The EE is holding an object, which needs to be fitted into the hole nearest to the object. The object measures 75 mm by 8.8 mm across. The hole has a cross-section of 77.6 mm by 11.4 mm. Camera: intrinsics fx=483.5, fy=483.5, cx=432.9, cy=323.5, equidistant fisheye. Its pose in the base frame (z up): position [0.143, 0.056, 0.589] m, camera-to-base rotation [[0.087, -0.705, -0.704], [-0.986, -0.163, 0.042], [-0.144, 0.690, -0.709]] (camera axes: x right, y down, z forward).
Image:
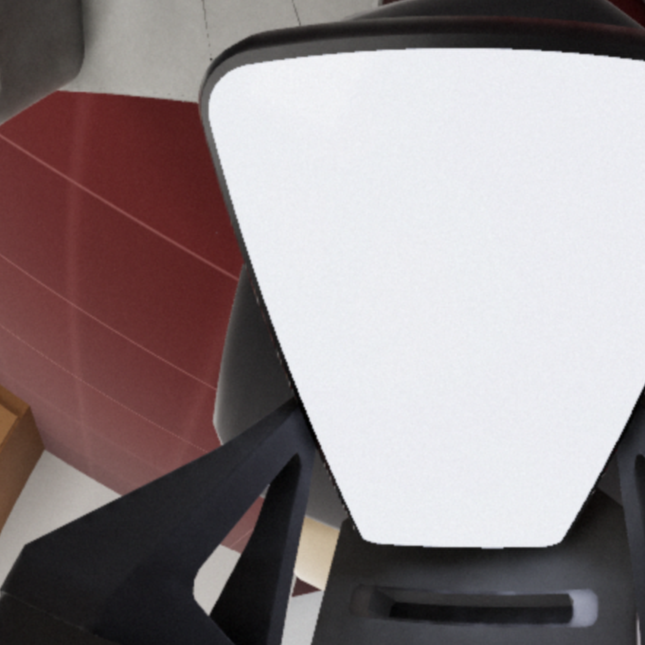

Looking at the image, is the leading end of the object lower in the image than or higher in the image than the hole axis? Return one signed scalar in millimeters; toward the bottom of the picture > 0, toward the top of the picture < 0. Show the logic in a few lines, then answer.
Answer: Leading end at [461, 538], hole at [464, 608]
Gap along the axis ≈ 9.7 mm
Pushed straight in, it lands at [468, 547]
Its miss has a component of 60.0 px toward the top of the picture
Scale that way ≈ 2.44 px/mm
Offset = 60.0 / 2.44 = 24.6 mm
=> -24.6
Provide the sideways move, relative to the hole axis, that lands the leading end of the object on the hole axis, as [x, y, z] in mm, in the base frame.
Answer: [0.6, -1.4, 24.6]
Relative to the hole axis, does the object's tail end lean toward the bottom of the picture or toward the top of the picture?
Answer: down
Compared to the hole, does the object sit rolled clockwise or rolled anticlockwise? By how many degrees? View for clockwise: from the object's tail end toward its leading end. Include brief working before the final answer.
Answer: Across its leading end, its midline runs from [373, 534] to [549, 538]
Matched to the hole, that would run from [374, 527] to [549, 545]
So it's rolled about 5° anticlockwise
=> anticlockwise, 5 deg
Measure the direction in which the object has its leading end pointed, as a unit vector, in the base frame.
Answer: [-0.99, -0.12, -0.02]
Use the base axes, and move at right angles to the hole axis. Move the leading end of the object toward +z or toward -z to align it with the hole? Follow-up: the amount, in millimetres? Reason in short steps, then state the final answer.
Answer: Move to the right ≈ -2.3 mm, along [0.41, -0.90, -0.15]
Move toward the bottom of the picture ≈ 24.5 mm, along [0.06, -0.14, 0.99]
z: -2.3 × -0.15 + 24.5 × 0.99 = 24.6 mm
=> +z, 24.6 mm
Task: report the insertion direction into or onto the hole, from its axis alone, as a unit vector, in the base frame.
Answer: [-0.91, -0.41, 0.00]
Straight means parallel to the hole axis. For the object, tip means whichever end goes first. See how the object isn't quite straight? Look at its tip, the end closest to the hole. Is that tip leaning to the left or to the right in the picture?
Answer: Left
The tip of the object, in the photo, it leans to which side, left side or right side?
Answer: left
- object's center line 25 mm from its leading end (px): [463, 513]
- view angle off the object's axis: 19 deg
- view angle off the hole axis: 21 deg
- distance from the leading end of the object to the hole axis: 24.7 mm
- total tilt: 18 deg
